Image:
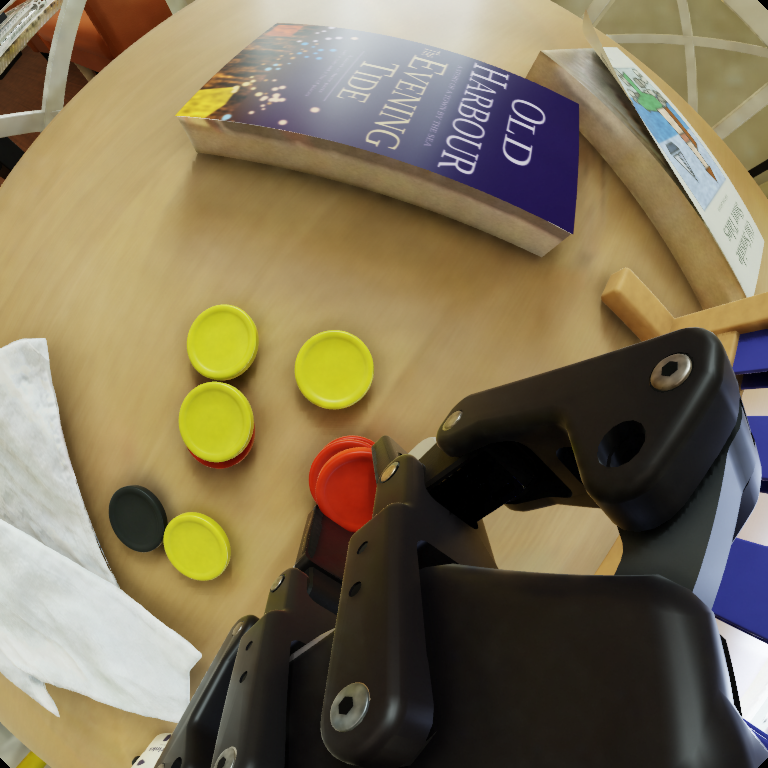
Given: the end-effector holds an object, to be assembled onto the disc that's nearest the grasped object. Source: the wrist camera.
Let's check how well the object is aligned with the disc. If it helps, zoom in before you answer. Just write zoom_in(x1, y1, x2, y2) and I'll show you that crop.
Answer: zoom_in(250, 380, 450, 580)
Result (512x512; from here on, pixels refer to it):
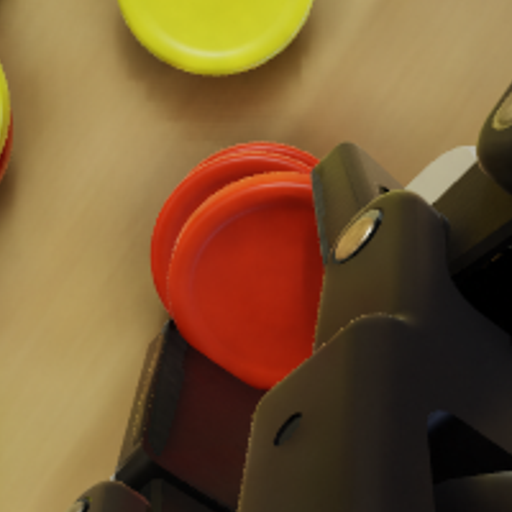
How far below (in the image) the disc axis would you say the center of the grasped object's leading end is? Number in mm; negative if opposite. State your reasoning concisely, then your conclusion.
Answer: Leading end at (284, 277), disc at (255, 259)
Gap along the axis ≈ 8.7 mm
Pushed straight on, it lands at (282, 265)
Its miss has a component of 5.3 px toward the bottom of the picture
Scale that way ≈ 6.51 px/mm
Offset = 5.3 / 6.51 = 0.8 mm
So: 0.8
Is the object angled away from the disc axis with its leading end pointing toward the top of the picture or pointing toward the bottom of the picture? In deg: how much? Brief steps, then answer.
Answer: Leading end at (284, 277)
10 mm back along its center line: (285, 307)
If it were straight, that would be at (286, 294)
The difference has a component of 13.5 px toward the bottom of the picture
At about 7.37 px/mm, that's 13.5 / 7.37 = 1.8 mm
Its tail end leans asin(1.8 / 10) = 10° that way, so its leading end points toward the top of the picture
So: 10 deg up
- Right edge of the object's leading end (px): (397, 276)
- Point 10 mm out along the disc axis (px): (255, 274)
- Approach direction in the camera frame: [-0.09, 0.06, 0.99]
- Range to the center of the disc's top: 14.2 cm
